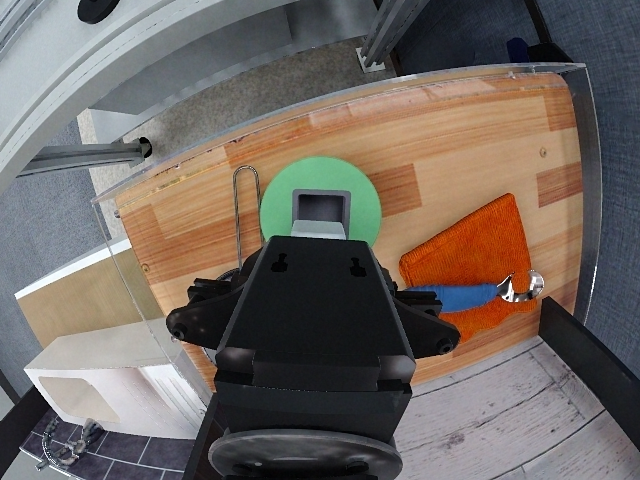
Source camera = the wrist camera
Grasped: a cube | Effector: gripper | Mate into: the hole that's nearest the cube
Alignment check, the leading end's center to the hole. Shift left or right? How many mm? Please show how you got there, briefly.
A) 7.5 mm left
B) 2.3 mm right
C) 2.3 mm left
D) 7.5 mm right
Leading end at (316, 243), hole at (320, 218)
Gap along the axis ≈ 10.6 mm
Pushed straight in, it lands at (316, 237)
Its miss has a component of 4.1 px left
Scale that way ≈ 1.79 px/mm
Offset = 4.1 / 1.79 = 2.3 mm
Answer: B

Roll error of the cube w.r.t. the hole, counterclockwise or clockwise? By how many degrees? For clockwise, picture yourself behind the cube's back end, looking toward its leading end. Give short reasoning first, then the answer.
Across its leading end, its midline runs from (293, 241) to (340, 244)
Matched to the hole, that would run from (293, 242) to (340, 243)
So it's rolled about 2° clockwise
Answer: Clockwise, 2°

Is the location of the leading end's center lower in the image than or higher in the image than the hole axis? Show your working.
Leading end at (316, 243), hole at (320, 218)
Gap along the axis ≈ 10.6 mm
Pushed straight in, it lands at (316, 237)
Its miss has a component of 19.1 px down in the image
Scale that way ≈ 1.73 px/mm
Offset = 19.1 / 1.73 = 11.0 mm
Answer: Lower

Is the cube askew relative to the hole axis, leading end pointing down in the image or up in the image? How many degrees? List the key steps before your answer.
Leading end at (316, 243)
10 mm back along its center line: (316, 249)
If it were straight, that would be at (316, 249)
The difference has a component of 0.3 px down in the image
At about 1.91 px/mm, that's 0.3 / 1.91 = 0.2 mm
Its back end leans asin(0.2 / 10) = 1° that way, so its leading end points up in the image
Answer: Up, 1°

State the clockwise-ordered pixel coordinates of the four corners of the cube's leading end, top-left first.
(294, 218), (342, 221), (338, 265), (292, 263)

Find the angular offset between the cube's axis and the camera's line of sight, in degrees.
18°

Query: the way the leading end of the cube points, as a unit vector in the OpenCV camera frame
[0.00, -0.31, 0.95]
